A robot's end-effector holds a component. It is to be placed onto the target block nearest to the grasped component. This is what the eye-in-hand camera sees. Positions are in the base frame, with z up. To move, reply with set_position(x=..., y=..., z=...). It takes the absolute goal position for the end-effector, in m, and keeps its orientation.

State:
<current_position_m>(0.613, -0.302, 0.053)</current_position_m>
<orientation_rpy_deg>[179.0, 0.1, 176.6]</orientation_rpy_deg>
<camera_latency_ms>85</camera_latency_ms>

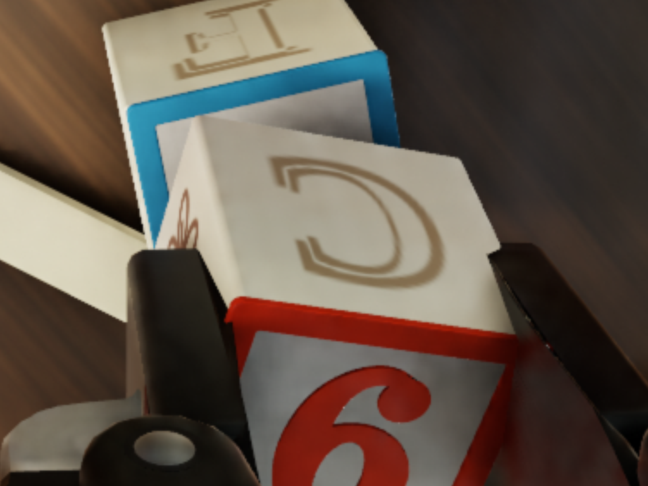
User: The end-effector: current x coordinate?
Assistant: 0.613 m
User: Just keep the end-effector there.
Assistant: set_position(x=0.613, y=-0.302, z=0.053)
